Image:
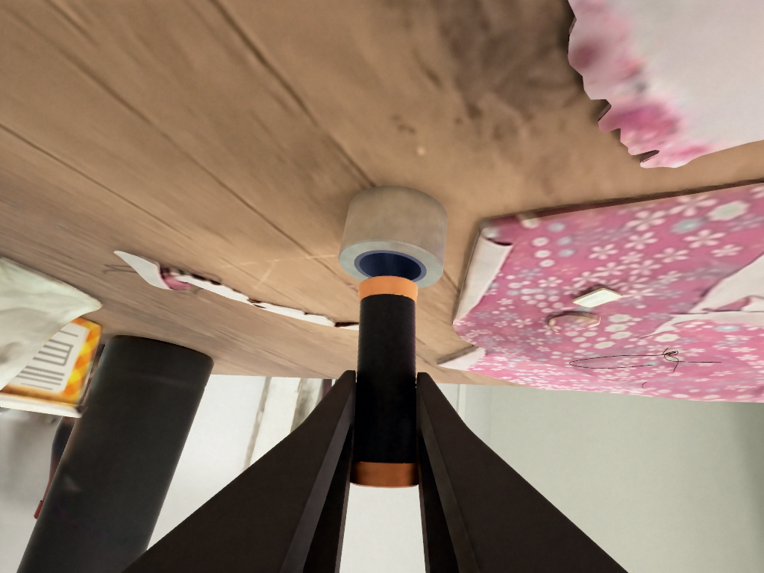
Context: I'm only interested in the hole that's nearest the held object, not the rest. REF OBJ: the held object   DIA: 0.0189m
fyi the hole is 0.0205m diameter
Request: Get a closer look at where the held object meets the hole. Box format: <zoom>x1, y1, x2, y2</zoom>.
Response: <zoom>240, 210, 590, 560</zoom>
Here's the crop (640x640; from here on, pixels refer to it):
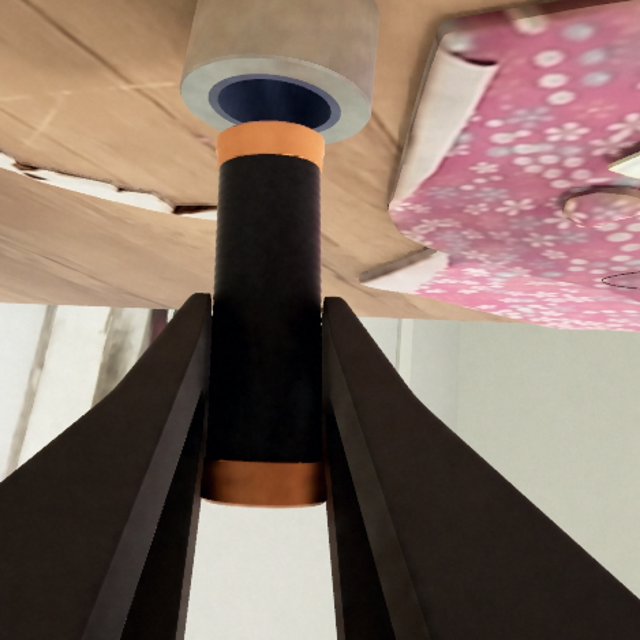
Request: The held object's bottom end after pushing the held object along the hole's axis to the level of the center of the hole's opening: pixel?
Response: (275, 106)
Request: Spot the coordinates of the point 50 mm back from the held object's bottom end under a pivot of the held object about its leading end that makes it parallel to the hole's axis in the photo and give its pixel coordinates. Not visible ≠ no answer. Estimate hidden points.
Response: (224, 445)
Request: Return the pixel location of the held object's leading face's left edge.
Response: (216, 137)
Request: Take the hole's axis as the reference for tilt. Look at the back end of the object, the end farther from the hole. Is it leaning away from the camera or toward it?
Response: Away
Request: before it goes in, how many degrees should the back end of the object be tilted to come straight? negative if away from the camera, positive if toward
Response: +3°
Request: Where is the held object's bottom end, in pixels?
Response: (270, 139)
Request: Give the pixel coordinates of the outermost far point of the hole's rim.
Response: (270, 130)
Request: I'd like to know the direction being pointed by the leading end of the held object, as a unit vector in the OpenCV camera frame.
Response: [0.02, -0.94, 0.35]
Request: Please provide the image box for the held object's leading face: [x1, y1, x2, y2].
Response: [216, 119, 324, 157]
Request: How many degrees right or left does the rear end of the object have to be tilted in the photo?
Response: 7° left.
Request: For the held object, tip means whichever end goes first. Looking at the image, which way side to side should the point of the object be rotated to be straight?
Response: Right
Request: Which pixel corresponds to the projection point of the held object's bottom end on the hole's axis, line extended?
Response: (269, 140)
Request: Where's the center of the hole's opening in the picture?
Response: (274, 107)
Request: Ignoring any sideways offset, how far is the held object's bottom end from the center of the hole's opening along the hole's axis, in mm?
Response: 6.6 mm
